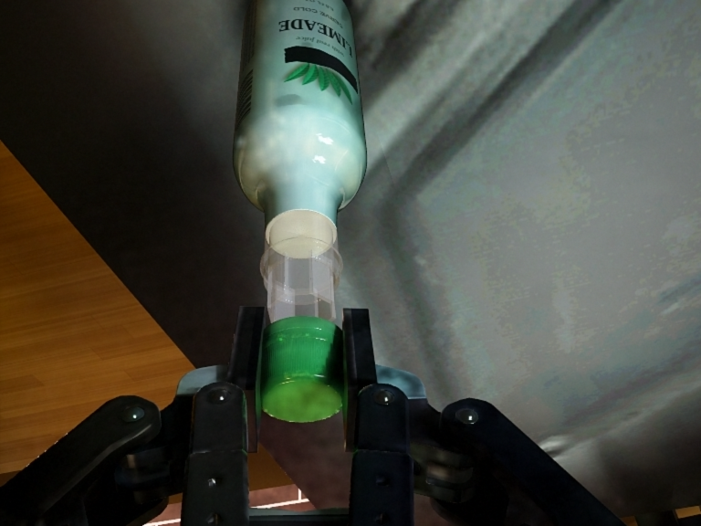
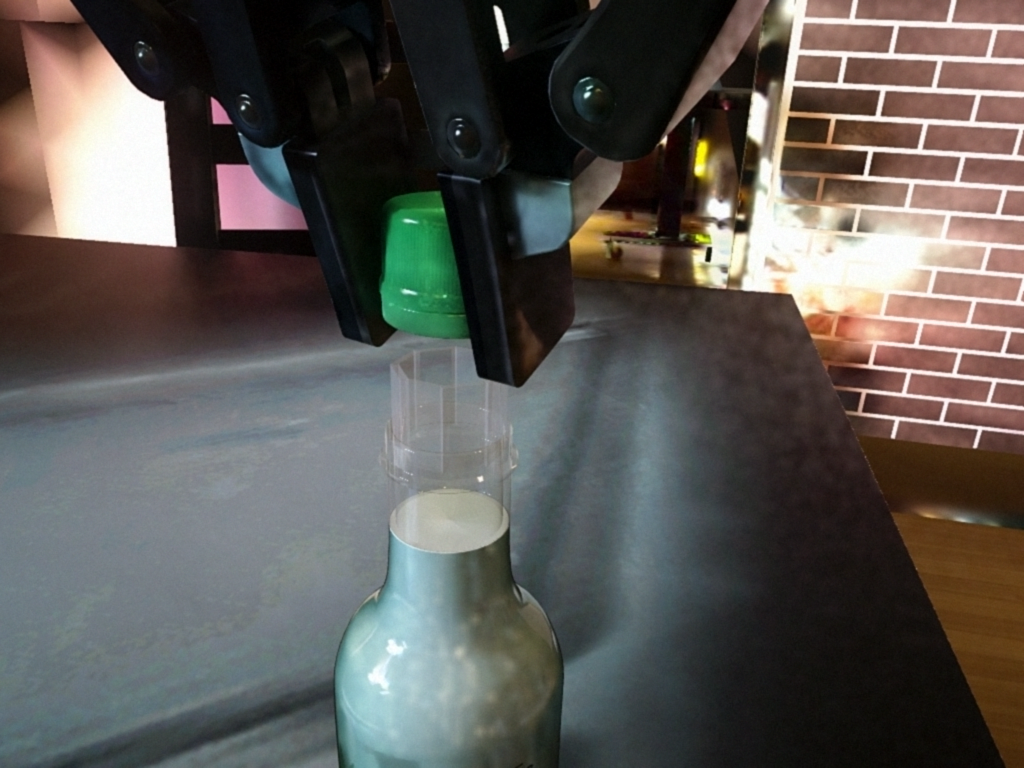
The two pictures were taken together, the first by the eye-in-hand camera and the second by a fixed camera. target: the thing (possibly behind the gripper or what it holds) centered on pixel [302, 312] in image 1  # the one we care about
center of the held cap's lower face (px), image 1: (302, 341)
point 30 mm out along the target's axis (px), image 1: (303, 403)
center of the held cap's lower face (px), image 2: (455, 316)
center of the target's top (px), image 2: (449, 366)
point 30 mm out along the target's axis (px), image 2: (448, 194)
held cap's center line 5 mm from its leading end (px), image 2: (455, 288)
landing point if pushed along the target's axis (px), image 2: (455, 362)
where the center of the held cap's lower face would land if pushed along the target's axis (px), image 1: (302, 316)
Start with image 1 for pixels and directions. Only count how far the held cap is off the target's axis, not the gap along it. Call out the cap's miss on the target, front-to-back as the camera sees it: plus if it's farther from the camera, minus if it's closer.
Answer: +2.0 mm
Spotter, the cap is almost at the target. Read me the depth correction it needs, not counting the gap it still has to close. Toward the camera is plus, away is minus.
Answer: +2.0 mm
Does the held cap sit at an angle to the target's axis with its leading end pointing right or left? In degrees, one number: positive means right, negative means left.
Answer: +0.5
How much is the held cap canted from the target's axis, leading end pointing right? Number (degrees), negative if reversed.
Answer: +0.5
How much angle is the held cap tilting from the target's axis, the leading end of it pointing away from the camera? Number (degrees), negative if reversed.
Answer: -0.3
